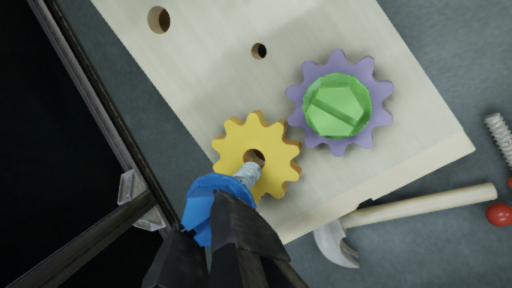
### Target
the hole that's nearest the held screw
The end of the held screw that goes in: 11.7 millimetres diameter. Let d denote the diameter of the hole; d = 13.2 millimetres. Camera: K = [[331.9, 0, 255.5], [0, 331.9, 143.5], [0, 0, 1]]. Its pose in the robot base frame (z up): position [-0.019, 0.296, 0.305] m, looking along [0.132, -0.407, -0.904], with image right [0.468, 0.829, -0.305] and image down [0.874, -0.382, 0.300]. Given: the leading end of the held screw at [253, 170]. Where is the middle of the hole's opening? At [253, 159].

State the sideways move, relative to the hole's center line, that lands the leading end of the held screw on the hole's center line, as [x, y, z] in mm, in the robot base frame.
[-4.7, 1.8, 0.0]
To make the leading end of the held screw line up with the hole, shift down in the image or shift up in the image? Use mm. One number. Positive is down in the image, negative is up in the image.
-5.0
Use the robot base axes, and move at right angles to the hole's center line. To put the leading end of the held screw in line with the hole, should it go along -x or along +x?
-x
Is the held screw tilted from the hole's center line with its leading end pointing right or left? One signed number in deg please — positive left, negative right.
0
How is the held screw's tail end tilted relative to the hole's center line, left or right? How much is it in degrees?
0 degrees
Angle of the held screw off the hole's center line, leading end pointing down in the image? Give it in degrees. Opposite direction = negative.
-1
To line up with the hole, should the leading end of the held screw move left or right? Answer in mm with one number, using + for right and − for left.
-0.7
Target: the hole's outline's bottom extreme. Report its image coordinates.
[253, 170]
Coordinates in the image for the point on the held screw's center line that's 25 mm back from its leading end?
[237, 189]
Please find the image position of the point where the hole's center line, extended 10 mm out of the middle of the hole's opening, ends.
[248, 166]
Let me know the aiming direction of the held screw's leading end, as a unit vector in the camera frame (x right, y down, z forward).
[0.31, -0.31, 0.90]
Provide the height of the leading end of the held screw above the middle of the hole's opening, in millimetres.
2.7
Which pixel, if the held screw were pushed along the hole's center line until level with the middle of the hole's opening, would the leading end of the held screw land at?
[255, 168]
